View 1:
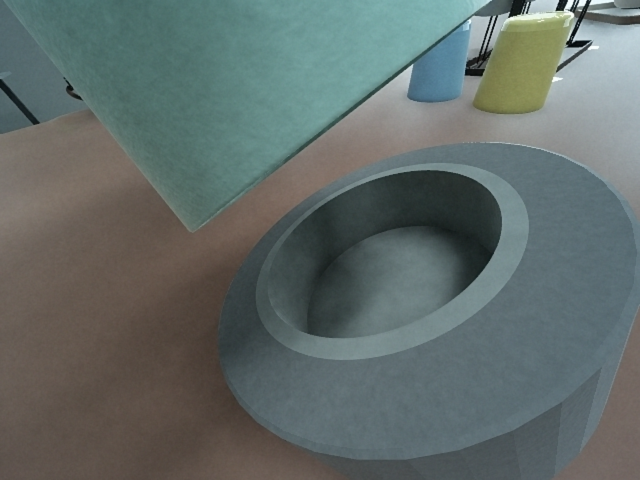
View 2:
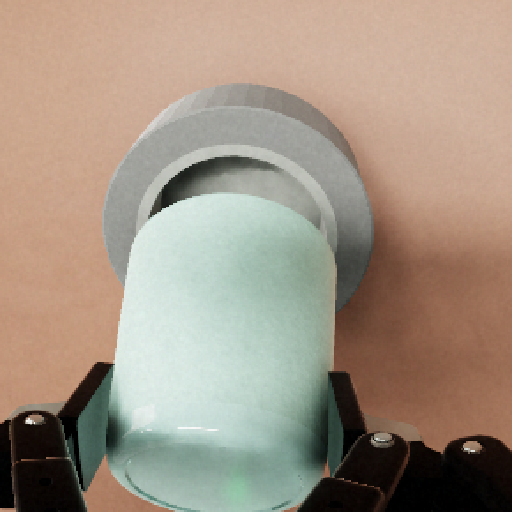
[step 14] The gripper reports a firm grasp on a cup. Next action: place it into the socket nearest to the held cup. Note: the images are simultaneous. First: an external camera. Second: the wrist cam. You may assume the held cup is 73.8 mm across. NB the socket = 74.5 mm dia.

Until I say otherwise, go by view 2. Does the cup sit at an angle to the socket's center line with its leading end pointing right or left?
Left
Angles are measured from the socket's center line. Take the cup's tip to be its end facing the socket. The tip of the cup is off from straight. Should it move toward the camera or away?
away
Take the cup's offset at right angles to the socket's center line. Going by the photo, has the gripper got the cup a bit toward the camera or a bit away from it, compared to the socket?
A bit toward the camera, 4 mm.
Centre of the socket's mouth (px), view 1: (362, 233)
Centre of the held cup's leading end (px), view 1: (318, 136)
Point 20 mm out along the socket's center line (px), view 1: (337, 181)
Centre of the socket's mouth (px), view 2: (235, 241)
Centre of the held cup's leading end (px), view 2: (232, 276)
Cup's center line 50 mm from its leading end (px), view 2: (221, 392)
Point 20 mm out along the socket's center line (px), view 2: (231, 265)
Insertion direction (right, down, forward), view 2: [0.03, -0.30, 0.95]
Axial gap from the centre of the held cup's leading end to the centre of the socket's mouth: 34 mm
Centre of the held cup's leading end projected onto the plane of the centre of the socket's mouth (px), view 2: (239, 232)
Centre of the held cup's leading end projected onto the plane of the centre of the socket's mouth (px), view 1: (368, 238)
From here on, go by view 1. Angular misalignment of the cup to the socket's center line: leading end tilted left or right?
Right
